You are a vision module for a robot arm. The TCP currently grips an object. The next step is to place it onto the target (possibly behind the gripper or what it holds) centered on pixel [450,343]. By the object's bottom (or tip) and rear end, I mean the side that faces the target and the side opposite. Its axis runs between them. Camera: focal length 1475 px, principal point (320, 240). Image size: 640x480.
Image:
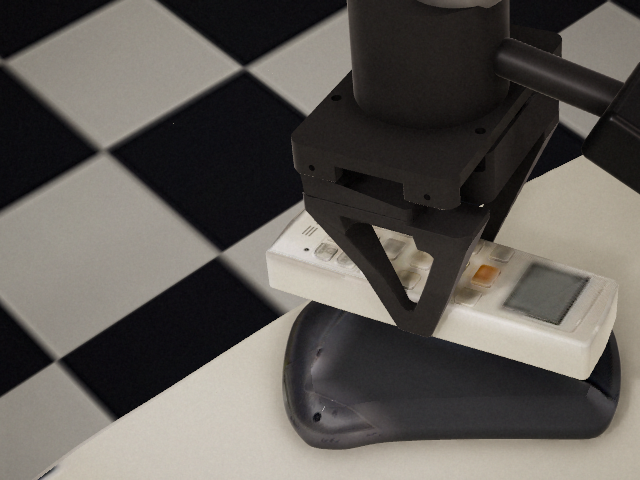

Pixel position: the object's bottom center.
(442, 300)

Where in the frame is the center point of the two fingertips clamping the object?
(440, 297)

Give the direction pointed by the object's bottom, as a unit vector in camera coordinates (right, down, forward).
[0.07, 0.76, 0.64]

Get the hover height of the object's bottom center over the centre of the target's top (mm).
14.6 mm

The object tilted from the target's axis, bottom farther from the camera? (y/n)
no

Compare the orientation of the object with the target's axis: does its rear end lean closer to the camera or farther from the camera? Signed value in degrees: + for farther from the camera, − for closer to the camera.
+7.7

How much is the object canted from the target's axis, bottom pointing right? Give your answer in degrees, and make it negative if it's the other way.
+2.6

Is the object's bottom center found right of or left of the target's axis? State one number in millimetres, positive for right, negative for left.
-4.2

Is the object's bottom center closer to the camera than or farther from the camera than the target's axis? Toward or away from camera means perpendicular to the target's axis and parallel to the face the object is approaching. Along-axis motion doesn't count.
farther
